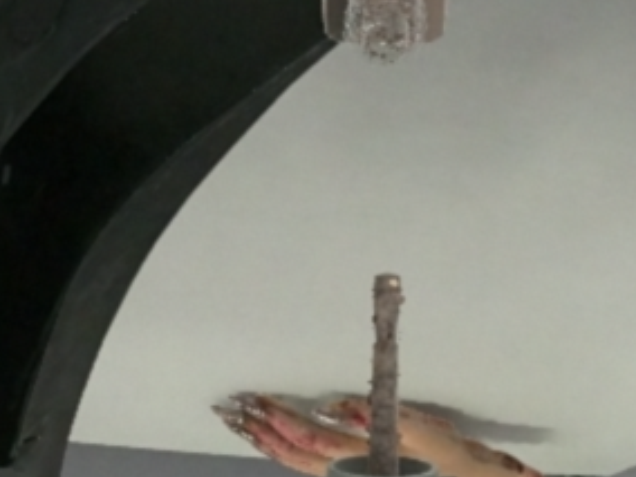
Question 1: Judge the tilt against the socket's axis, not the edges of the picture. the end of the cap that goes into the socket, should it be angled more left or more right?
left
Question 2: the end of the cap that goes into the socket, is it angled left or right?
right
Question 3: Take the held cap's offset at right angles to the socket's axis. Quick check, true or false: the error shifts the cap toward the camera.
False
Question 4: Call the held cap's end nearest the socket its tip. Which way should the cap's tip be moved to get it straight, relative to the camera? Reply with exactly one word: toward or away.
away
